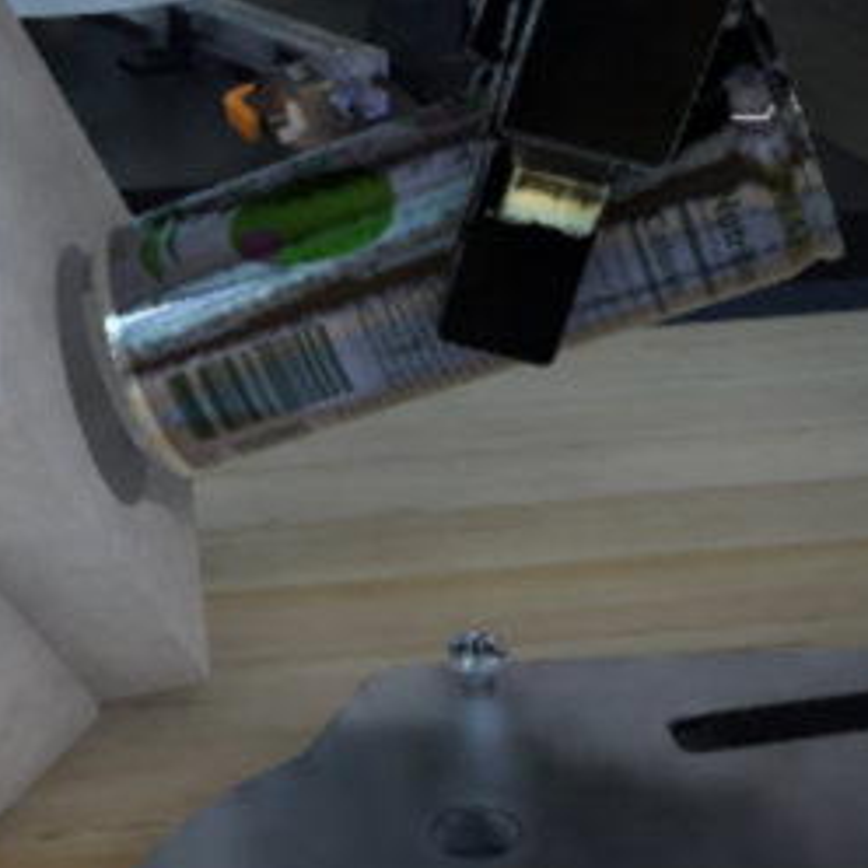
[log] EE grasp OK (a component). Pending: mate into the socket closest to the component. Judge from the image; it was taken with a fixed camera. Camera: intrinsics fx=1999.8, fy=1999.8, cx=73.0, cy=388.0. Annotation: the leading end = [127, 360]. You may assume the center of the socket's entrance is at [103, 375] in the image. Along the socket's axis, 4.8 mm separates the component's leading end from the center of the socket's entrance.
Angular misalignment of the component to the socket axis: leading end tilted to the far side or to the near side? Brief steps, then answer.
If it were straight, the component would be seen about 76° from end-on
It's seen about 74° from end-on
Its rear end leans 76 - 74 = 2° to the near side, so its leading end points to the far side
Final answer: Far side

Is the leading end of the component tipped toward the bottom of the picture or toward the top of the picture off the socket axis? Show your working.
Leading end at [127, 360]
50 mm back along its center line: [359, 278]
If it were straight, that would be at [367, 301]
The difference has a component of 24.1 px toward the top of the picture
At about 5.1 px/mm, that's 24.1 / 5.1 = 4.7 mm
Its rear end leans asin(4.7 / 50) = 5° that way, so its leading end points toward the bottom of the picture
Final answer: Down

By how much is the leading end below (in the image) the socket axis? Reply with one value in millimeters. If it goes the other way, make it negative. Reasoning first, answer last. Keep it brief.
Leading end at [127, 360], socket at [103, 375]
Gap along the axis ≈ 4.8 mm
Pushed straight in, it lands at [105, 365]
Its miss has a component of 9.3 px toward the top of the picture
Scale that way ≈ 4.92 px/mm
Offset = 9.3 / 4.92 = 1.9 mm
Final answer: -1.9

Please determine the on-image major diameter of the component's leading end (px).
226 px

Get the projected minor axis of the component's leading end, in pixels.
62 px

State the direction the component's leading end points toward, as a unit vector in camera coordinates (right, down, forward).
[-0.90, 0.32, 0.30]

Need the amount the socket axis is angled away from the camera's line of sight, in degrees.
75°

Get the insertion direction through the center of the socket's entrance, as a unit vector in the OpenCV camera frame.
[-0.94, 0.23, 0.27]
